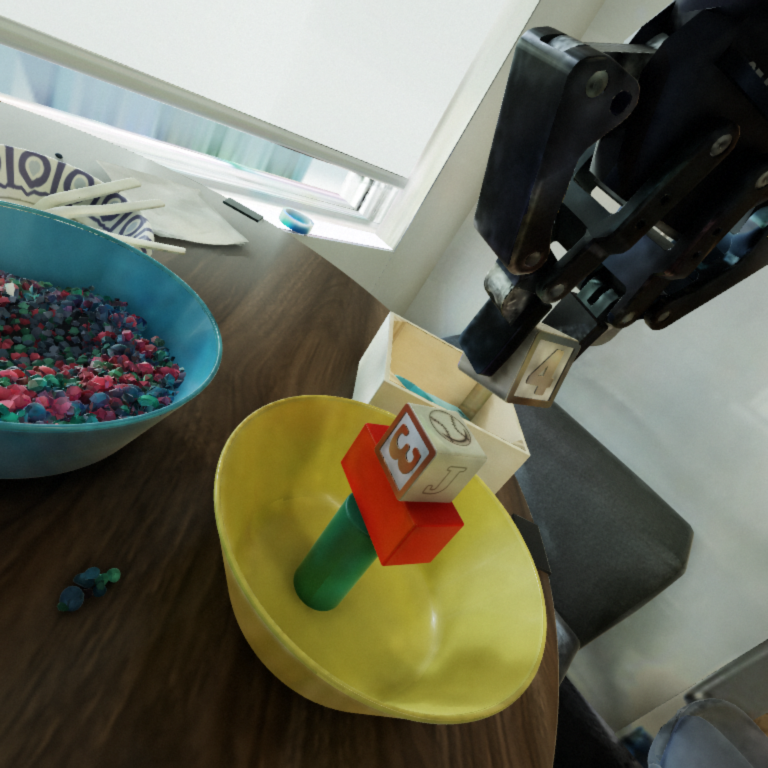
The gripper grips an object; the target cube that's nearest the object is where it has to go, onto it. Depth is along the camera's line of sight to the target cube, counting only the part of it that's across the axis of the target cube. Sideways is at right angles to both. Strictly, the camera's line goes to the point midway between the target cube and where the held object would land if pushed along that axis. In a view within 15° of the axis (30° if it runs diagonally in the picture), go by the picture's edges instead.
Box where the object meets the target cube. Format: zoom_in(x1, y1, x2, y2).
zoom_in(350, 250, 610, 510)
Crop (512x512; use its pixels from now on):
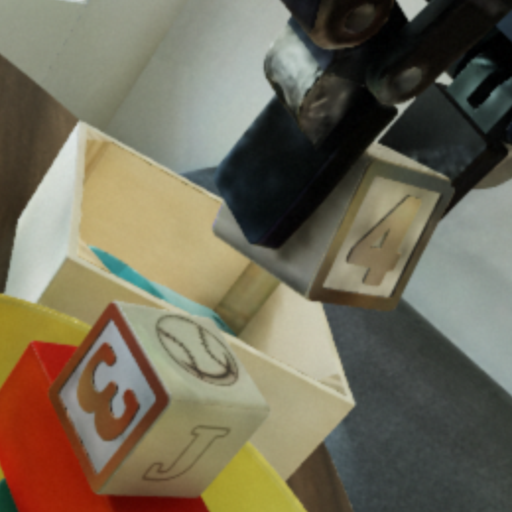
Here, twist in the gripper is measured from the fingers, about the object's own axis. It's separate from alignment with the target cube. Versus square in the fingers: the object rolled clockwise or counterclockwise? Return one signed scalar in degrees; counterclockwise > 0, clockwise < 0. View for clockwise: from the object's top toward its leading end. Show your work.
Across its leading end, its midline runs from [253, 242] to [351, 308]
Square in the fingers, that would run from [257, 242] to [346, 307]
So it's rolled about 6° counterclockwise
Answer: +6
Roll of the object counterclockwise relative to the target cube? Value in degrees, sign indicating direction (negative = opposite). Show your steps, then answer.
Across its leading end, its midline runs from [253, 242] to [351, 308]
Matched to the target cube, that would run from [255, 242] to [348, 307]
So it's rolled about 3° counterclockwise
Answer: +3
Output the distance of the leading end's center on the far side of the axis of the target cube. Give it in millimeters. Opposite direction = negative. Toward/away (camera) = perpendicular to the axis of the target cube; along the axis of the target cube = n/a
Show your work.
Leading end at [299, 273], target cube at [193, 353]
Gap along the axis ≈ 24.6 mm
Pushed straight on, it lands at [233, 354]
Its miss has a component of 24.7 px away from the camera
Scale that way ≈ 2.03 px/mm
Offset = 24.7 / 2.03 = 12.2 mm
Answer: +12.2
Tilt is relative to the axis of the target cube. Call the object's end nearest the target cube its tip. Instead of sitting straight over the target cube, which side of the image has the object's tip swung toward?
Right
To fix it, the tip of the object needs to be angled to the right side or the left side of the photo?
It needs to be angled to the left side.
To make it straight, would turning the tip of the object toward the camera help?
No
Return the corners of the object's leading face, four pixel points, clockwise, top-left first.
[207, 233], [294, 249], [393, 313], [305, 302]
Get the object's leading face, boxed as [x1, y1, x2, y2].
[207, 233, 393, 313]
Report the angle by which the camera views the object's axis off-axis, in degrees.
77°
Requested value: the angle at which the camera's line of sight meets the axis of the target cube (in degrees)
63°
